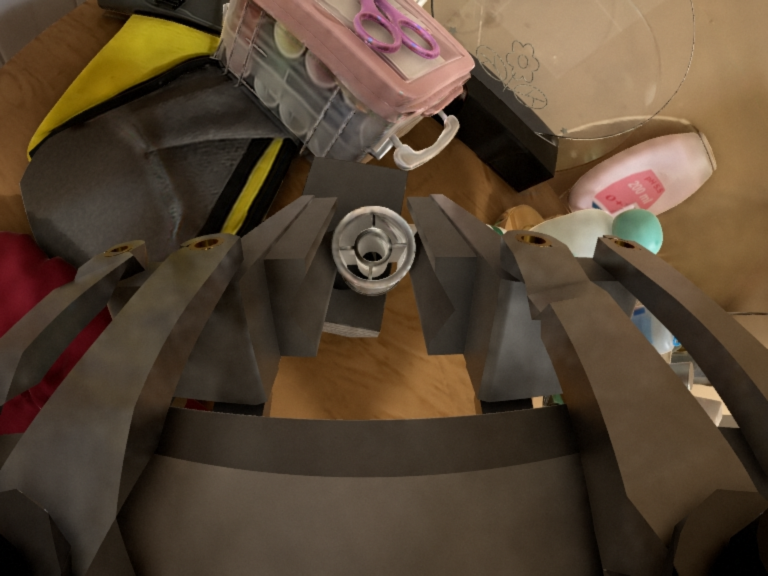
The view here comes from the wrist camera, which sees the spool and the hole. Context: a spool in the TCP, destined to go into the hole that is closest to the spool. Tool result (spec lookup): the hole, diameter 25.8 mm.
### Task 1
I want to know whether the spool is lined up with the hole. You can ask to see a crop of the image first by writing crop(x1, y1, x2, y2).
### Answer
crop(250, 170, 450, 370)
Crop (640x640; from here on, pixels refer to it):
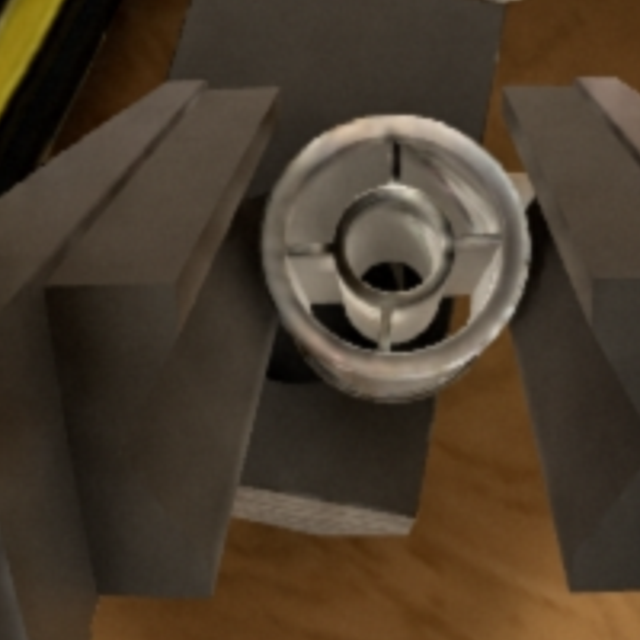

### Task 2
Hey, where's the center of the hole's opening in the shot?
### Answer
[300, 281]

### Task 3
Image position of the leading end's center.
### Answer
[390, 297]

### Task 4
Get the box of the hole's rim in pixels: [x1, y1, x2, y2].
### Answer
[197, 186, 404, 383]

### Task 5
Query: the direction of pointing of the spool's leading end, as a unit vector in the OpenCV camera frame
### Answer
[-0.04, 0.07, 1.00]

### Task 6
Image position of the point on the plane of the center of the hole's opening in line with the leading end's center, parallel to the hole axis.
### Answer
[390, 308]

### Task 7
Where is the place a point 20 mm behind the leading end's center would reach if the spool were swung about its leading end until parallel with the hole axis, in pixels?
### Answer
[395, 241]

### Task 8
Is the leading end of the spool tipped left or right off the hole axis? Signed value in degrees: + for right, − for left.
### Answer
1.4

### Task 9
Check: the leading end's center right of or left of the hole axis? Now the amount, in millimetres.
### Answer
10.9 mm right

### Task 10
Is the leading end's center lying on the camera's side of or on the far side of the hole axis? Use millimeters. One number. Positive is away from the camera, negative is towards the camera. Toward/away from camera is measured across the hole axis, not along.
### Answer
-4.3

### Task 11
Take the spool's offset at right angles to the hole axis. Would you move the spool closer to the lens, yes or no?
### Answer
No

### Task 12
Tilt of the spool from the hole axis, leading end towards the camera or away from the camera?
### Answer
away

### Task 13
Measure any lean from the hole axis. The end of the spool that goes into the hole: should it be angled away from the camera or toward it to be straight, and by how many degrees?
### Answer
Toward the camera, 8.4°
